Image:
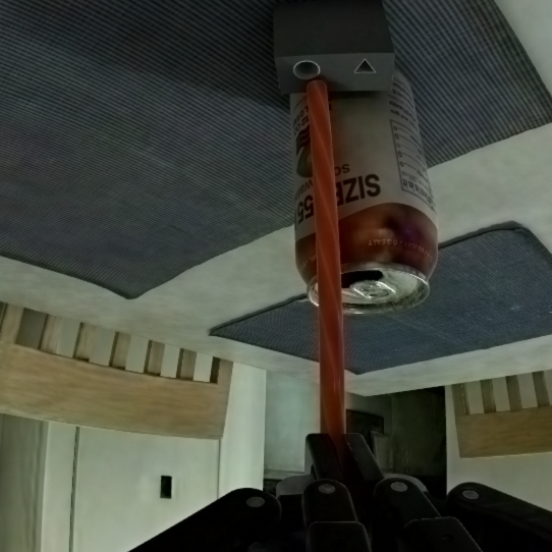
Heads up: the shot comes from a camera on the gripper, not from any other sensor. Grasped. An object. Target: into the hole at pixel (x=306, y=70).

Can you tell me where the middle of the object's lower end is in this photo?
(316, 86)
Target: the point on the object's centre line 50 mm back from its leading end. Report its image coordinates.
(324, 182)
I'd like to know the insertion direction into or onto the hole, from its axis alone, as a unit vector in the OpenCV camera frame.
[0.03, -0.97, 0.22]
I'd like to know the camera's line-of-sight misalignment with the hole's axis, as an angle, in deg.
43°
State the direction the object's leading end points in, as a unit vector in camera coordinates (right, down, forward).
[0.01, -0.99, 0.15]
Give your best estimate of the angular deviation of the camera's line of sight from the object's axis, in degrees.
49°
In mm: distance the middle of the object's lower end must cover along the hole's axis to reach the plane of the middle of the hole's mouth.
2.0 mm
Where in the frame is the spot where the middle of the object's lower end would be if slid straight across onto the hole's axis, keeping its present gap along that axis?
(306, 73)
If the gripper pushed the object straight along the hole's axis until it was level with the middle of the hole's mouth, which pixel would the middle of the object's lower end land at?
(316, 83)
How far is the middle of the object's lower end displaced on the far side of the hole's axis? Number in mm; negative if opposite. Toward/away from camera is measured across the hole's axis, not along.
8.2
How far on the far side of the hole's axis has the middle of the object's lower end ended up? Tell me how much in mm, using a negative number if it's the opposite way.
8.2
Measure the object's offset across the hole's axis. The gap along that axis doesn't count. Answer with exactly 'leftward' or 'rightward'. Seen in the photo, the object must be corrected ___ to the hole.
leftward
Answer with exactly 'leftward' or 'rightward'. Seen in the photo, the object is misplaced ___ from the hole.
rightward
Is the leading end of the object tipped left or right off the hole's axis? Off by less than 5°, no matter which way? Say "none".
none
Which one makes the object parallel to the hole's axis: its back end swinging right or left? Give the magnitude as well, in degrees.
left, 1°
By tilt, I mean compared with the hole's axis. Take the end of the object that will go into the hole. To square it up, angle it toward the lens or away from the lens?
Away from the lens
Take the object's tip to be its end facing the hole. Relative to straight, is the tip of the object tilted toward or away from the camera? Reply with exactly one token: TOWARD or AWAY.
TOWARD
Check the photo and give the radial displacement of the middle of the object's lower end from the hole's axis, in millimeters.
9.0 mm
